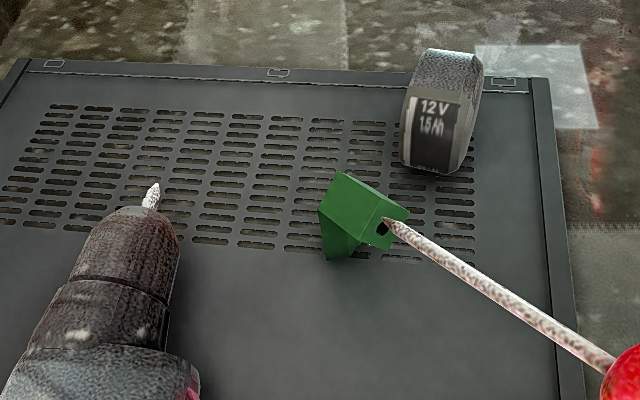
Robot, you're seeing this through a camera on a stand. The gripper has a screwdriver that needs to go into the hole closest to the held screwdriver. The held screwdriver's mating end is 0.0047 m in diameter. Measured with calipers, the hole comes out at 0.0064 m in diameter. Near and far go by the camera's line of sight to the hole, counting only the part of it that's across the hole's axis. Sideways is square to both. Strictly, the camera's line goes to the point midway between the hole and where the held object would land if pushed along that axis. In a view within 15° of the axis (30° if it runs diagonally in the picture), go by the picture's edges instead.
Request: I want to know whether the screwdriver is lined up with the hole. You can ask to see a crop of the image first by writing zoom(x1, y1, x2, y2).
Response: zoom(350, 150, 470, 270)
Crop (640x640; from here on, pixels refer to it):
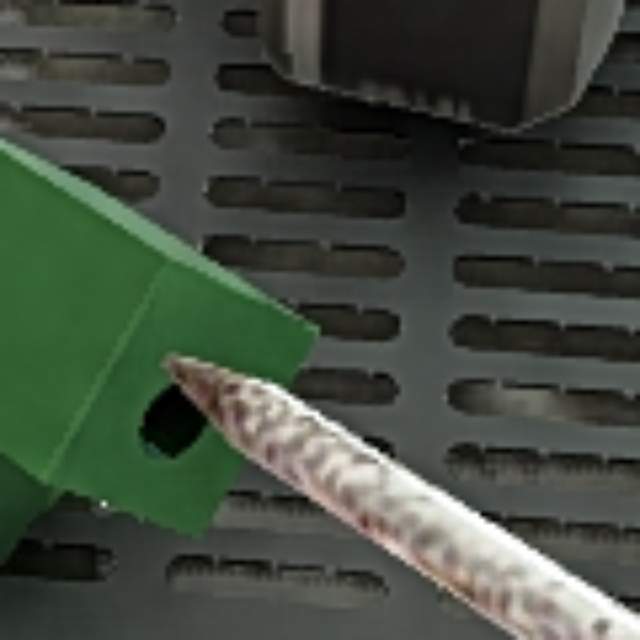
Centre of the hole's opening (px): [175, 420]
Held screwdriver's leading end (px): [169, 360]
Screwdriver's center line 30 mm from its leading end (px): [477, 563]
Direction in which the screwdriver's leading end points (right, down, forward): [-0.52, -0.38, 0.77]
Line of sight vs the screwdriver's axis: 47°
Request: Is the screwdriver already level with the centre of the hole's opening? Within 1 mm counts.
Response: No
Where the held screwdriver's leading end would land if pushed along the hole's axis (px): [130, 334]
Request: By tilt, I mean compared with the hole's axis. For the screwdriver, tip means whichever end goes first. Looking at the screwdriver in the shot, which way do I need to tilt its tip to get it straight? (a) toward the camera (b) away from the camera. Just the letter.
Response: a
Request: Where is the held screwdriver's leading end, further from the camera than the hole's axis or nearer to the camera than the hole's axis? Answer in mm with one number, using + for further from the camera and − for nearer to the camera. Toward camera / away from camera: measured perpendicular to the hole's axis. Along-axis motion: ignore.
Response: -9
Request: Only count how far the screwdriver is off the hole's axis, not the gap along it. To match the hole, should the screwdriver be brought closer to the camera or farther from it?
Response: Farther
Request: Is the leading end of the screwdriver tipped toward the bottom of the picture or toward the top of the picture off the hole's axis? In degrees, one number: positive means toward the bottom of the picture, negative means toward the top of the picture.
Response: 1
